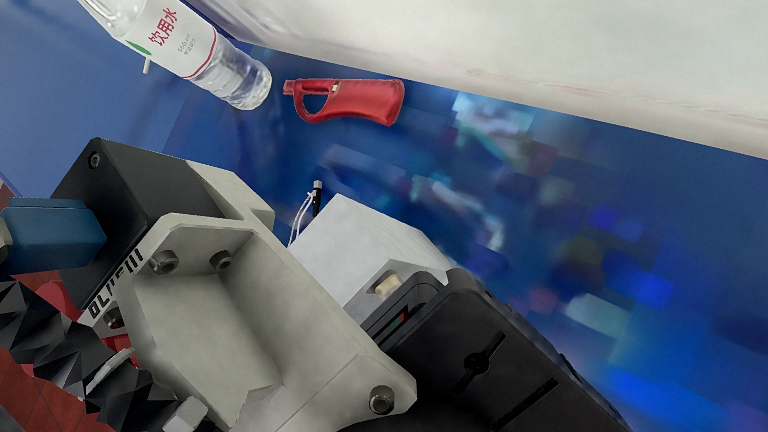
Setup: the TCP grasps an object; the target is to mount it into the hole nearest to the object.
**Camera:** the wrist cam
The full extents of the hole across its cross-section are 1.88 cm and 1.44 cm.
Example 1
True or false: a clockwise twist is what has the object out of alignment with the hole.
True
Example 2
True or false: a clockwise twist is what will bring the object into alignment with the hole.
False
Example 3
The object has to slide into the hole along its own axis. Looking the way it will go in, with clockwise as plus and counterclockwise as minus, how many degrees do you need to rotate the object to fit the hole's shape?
-10°
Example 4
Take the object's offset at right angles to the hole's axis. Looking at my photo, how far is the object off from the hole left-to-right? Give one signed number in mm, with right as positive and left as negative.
+1.6 mm
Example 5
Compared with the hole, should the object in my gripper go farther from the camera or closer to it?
It should go farther from the camera.
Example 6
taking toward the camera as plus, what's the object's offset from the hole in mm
+2.8 mm
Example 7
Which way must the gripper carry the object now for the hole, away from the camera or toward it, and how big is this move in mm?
Away from the camera, 2.8 mm.
